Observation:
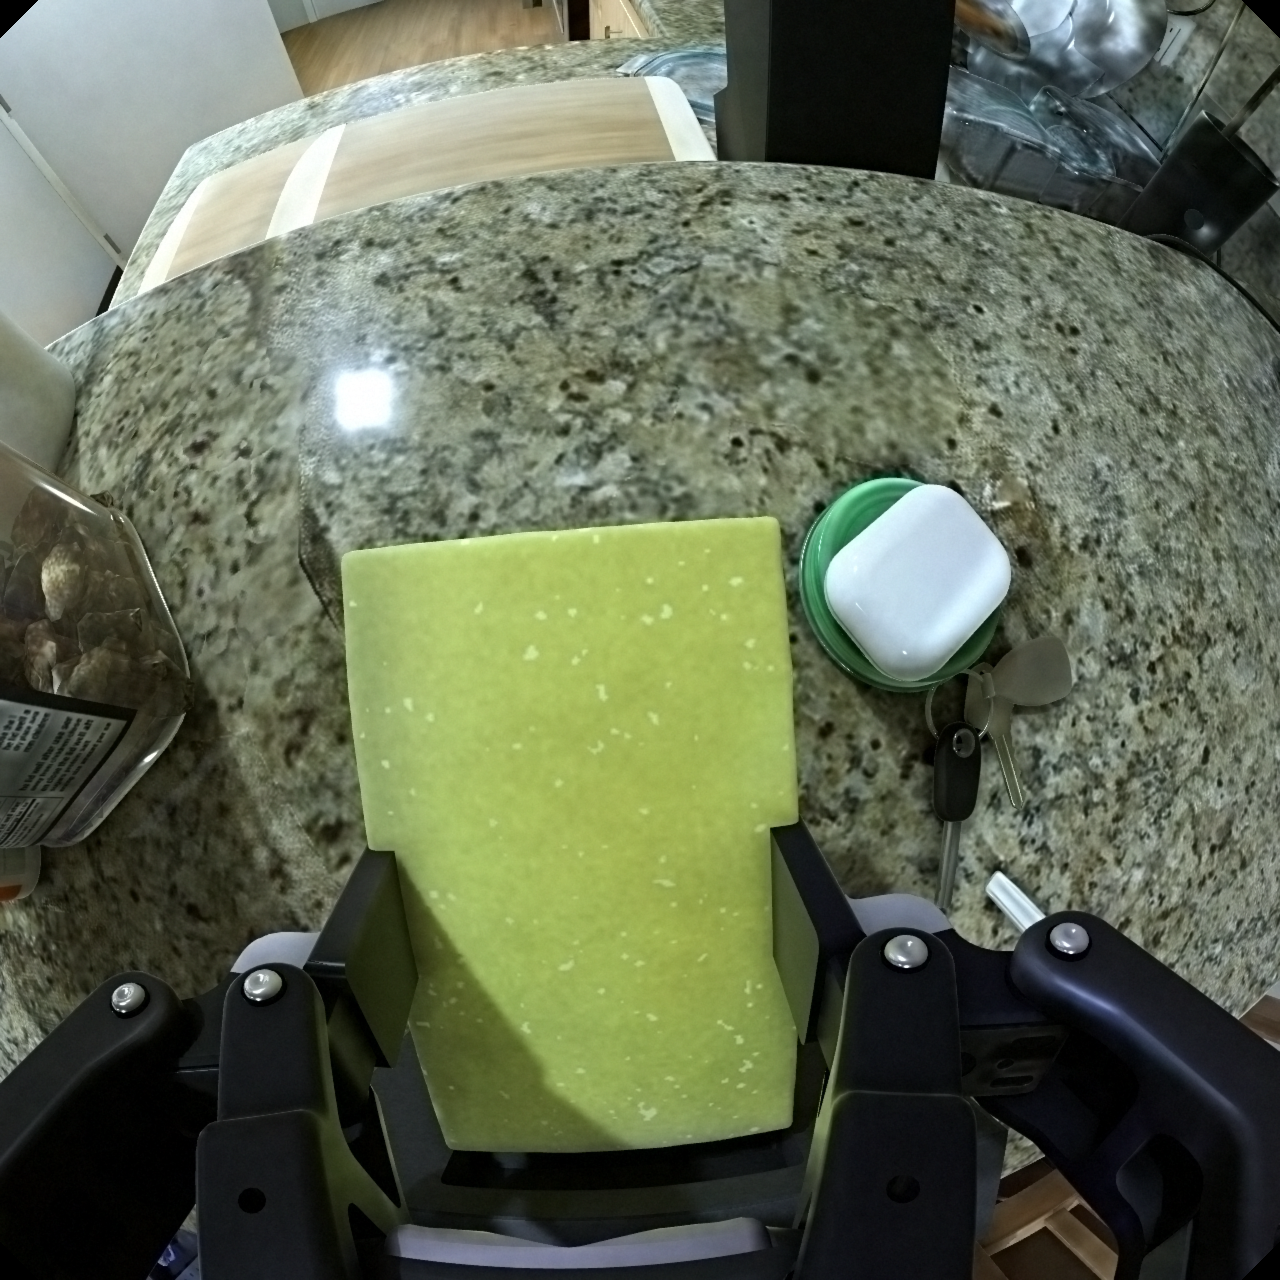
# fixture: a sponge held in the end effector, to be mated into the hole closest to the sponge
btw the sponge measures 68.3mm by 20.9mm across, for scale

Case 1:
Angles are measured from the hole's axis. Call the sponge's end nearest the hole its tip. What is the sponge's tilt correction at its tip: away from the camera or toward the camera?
The tip needs 11.2° toward the camera.
